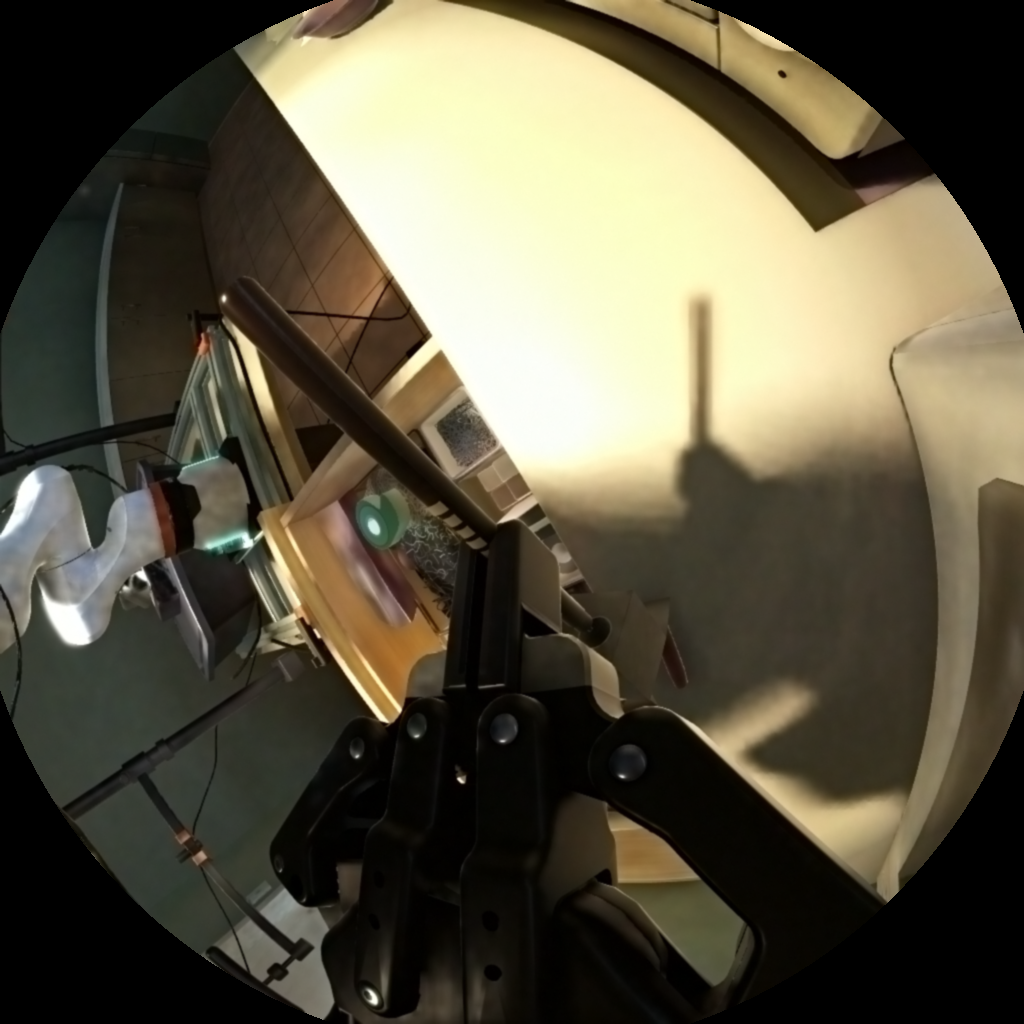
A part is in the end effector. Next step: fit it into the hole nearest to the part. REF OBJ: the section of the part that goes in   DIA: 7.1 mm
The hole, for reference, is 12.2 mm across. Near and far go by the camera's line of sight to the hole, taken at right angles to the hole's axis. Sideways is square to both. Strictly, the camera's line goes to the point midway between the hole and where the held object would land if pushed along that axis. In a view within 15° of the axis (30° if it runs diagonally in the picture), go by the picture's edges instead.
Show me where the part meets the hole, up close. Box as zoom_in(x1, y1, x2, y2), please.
zoom_in(550, 580, 650, 680)
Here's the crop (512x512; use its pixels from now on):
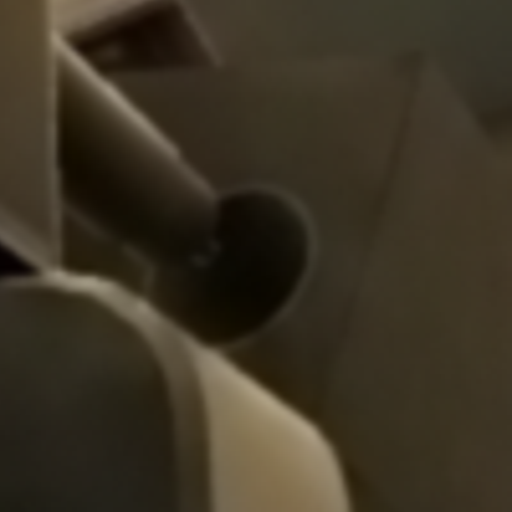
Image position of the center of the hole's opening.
(228, 267)
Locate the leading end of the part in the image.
(208, 254)
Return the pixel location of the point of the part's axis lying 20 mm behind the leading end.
(80, 141)
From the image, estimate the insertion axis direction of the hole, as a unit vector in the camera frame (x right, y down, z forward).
[0.60, 0.68, 0.42]
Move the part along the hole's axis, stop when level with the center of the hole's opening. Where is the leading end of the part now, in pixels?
(228, 274)
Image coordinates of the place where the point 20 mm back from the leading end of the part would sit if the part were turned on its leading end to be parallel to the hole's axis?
(49, 86)
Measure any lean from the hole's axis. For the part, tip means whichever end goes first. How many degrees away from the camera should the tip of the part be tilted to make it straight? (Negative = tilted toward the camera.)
-13.9°
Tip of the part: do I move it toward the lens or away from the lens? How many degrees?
Toward the lens, 13.9°
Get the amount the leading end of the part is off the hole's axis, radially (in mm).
1 mm
